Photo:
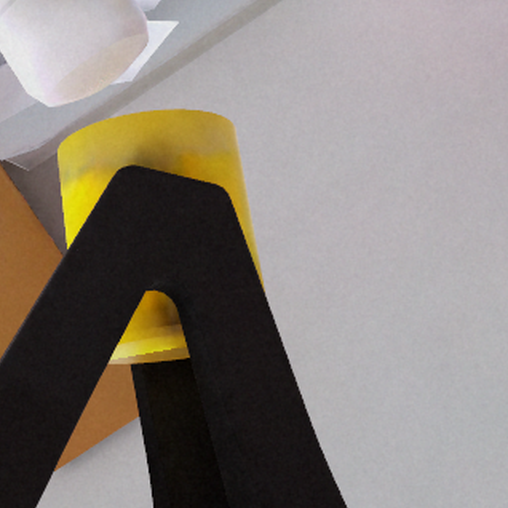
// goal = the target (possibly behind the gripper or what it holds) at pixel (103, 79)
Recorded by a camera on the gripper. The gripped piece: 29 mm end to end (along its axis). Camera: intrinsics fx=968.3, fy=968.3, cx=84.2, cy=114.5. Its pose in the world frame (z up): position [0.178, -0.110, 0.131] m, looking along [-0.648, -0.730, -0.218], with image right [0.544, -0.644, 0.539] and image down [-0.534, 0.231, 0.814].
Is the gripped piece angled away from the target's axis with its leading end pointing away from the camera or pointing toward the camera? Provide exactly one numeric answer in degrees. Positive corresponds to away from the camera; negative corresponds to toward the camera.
12
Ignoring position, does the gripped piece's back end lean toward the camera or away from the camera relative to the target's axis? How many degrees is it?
Toward, 12 degrees
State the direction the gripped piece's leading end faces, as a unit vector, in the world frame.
[0.19, -0.41, -0.89]
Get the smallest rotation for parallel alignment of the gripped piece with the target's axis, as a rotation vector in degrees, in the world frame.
[25, 11, 0]
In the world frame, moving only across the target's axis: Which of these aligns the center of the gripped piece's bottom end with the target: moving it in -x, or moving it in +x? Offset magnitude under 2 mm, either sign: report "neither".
neither
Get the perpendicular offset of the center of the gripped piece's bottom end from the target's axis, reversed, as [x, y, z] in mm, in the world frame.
[0.0, -0.2, 0.0]
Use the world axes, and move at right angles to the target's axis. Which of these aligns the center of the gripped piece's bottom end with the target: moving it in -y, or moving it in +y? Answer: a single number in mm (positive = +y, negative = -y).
0
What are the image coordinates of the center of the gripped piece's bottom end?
[146, 144]
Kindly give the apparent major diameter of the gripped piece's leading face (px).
180 px
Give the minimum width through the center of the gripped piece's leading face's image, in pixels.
60 px
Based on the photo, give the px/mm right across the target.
6.8
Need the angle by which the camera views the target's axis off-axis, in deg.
76 degrees
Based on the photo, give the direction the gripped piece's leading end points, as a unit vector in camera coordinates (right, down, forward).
[-0.11, -0.92, 0.37]
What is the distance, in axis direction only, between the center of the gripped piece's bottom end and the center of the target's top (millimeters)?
12 mm
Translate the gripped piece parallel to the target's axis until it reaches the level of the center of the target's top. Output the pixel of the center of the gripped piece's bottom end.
[103, 79]
